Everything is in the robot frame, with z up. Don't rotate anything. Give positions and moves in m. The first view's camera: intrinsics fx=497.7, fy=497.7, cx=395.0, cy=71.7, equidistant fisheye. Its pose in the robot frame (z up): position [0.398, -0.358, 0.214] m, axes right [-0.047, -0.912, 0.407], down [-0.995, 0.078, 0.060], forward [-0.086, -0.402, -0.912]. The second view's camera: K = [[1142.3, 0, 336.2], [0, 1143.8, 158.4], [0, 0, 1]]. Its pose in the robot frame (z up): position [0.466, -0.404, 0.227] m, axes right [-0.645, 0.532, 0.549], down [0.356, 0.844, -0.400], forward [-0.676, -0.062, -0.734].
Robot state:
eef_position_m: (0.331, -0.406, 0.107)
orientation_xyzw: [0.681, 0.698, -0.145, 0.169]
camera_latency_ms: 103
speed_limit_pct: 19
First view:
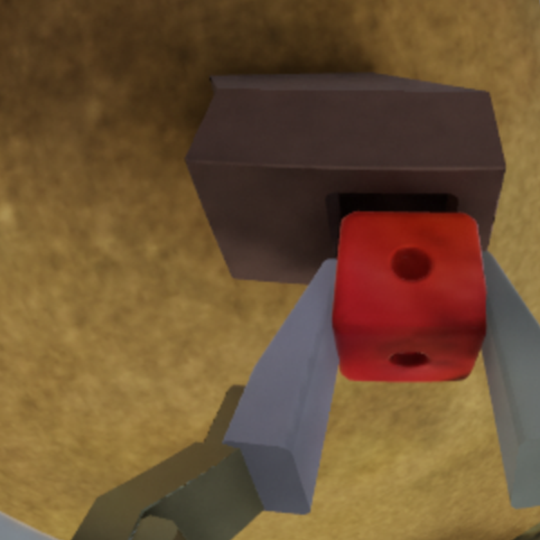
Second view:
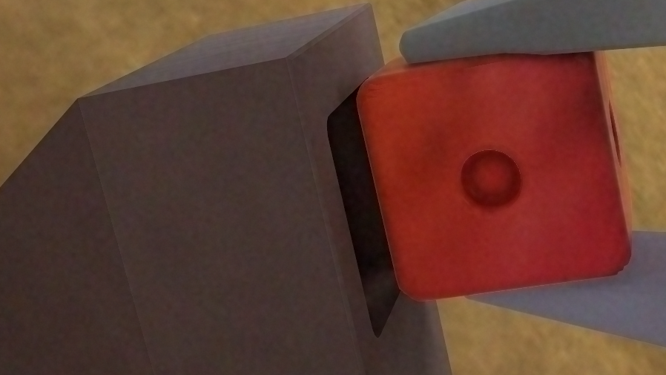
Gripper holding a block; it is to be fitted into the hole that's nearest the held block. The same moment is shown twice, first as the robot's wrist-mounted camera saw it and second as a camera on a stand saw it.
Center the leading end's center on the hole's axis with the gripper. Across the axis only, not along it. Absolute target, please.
(0.331, -0.402, 0.105)
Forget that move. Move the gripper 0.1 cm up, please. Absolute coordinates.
(0.331, -0.406, 0.108)
